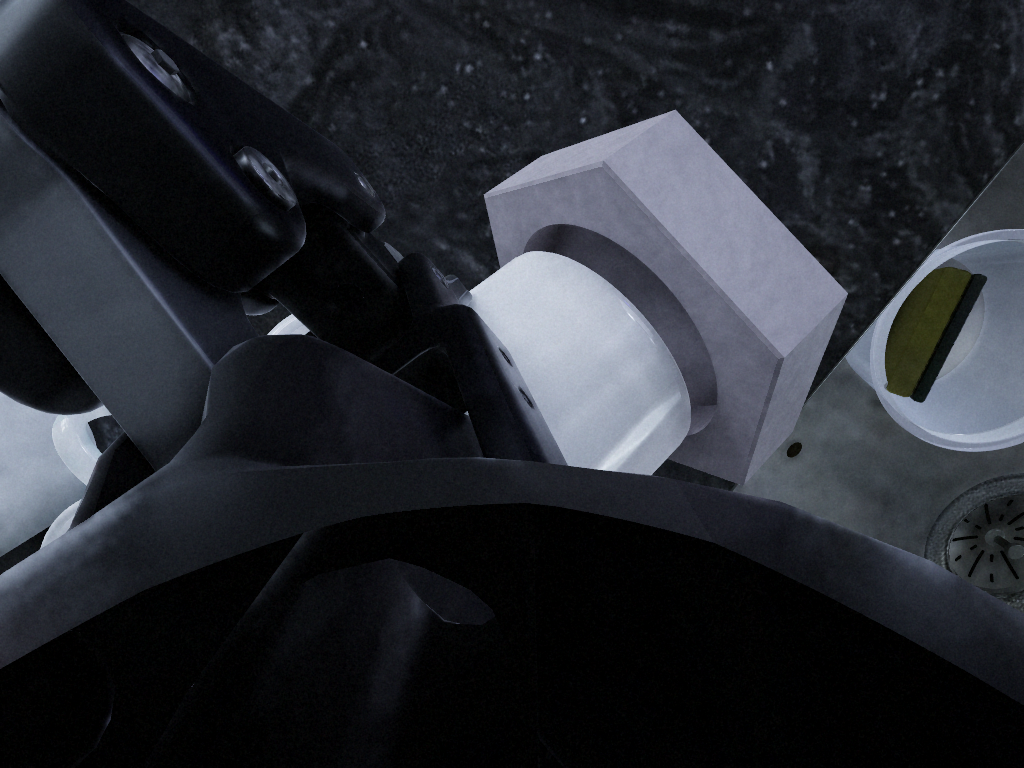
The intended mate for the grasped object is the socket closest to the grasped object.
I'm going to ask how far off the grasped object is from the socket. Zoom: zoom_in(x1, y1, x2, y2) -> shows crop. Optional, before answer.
zoom_in(420, 120, 860, 560)
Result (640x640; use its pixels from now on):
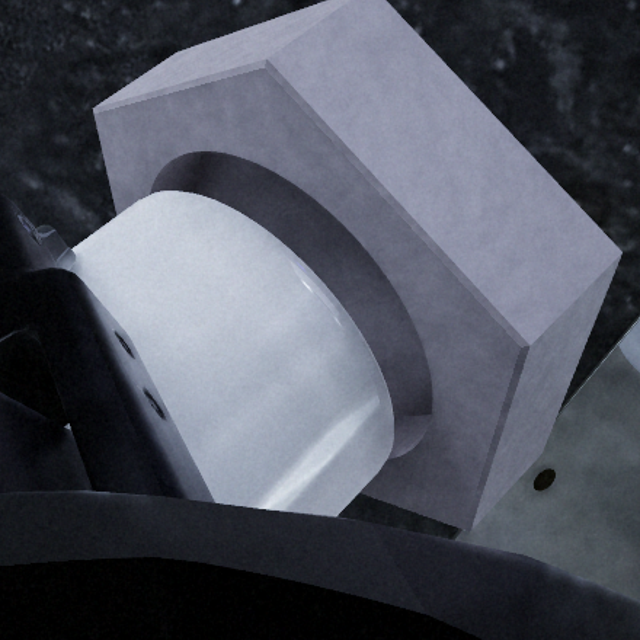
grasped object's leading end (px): [256, 335]
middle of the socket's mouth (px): [274, 316]
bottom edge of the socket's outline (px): [396, 457]
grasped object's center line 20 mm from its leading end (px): [180, 401]
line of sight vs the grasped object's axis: 65°
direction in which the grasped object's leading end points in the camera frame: [0.73, -0.62, 0.28]
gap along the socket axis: 4.5 mm
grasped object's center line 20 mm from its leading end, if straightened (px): [180, 399]
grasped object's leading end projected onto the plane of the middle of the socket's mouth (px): [272, 321]
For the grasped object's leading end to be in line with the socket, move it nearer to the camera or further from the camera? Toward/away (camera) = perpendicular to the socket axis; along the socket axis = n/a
nearer
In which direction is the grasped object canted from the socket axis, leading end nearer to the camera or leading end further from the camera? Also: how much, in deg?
nearer, 3°
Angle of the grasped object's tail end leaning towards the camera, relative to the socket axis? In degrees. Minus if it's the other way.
-3
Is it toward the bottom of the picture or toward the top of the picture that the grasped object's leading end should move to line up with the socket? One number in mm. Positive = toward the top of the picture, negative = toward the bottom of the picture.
0.4
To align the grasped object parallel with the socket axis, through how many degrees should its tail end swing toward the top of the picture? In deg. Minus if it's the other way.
1
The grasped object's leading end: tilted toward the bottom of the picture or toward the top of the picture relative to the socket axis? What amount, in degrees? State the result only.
up, 1°
